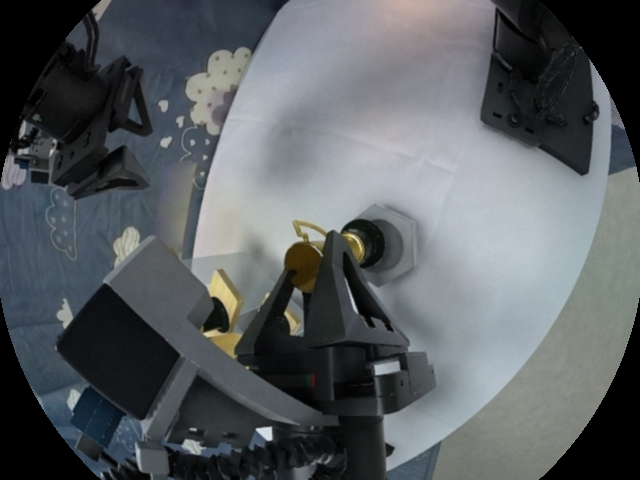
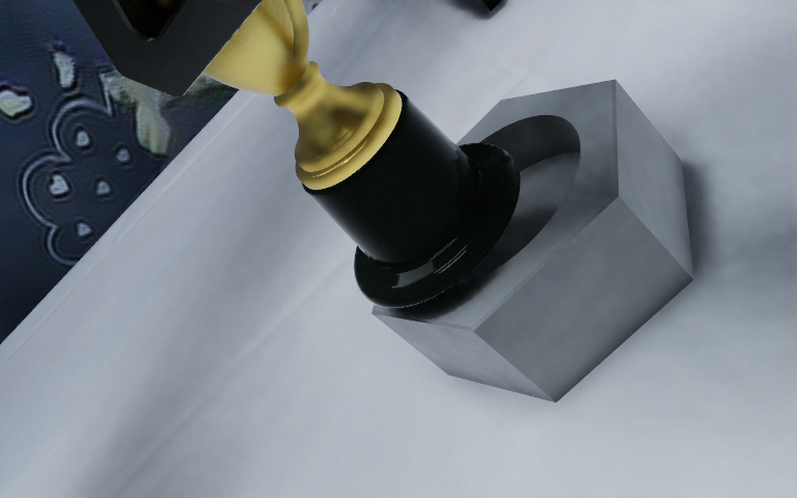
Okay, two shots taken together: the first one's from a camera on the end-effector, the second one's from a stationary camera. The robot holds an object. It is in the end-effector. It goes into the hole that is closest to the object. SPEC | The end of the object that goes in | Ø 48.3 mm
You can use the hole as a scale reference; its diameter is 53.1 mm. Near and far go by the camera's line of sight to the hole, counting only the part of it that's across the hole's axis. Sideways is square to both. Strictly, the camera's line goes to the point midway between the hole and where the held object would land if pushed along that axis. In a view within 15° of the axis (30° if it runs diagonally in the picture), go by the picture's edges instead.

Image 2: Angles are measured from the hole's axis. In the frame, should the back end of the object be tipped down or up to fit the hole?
down
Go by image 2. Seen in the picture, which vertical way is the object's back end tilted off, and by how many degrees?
Up, 2°
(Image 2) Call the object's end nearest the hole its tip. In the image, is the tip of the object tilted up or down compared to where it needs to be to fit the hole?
down
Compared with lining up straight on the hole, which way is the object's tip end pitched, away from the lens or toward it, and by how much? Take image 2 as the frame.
Away from the lens, 3°
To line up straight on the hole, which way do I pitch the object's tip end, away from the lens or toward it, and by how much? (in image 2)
Toward the lens, 3°
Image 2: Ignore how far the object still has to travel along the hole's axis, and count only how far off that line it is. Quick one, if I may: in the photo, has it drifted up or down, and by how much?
Down, 13 mm
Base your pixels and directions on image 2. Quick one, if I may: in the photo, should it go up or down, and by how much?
Up, 13 mm
